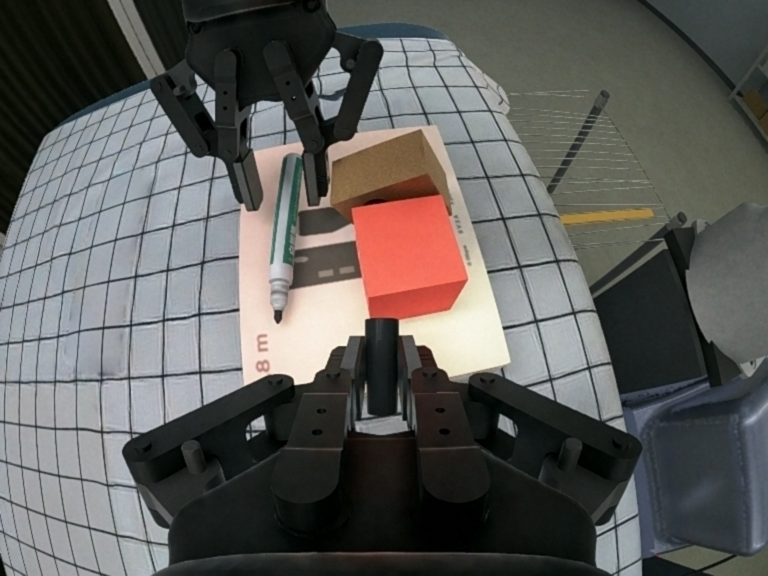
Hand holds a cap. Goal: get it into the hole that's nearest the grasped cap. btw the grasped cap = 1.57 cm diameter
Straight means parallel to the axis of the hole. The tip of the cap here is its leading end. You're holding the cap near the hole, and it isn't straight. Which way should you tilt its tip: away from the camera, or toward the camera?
away

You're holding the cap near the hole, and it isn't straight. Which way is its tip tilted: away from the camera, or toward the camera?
toward

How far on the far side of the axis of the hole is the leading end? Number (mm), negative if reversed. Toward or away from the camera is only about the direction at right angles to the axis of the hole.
-9.7
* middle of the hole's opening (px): [377, 207]
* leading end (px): [381, 319]
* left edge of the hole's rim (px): [362, 208]
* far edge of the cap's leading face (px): [382, 321]
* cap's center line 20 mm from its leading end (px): [382, 363]
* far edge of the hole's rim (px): [377, 215]
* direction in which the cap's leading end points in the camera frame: [-0.01, -0.98, 0.21]
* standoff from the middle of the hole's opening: 67.9 mm
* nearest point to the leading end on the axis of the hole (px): [382, 325]
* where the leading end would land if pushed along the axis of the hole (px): [377, 197]
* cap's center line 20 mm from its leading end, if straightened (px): [383, 362]
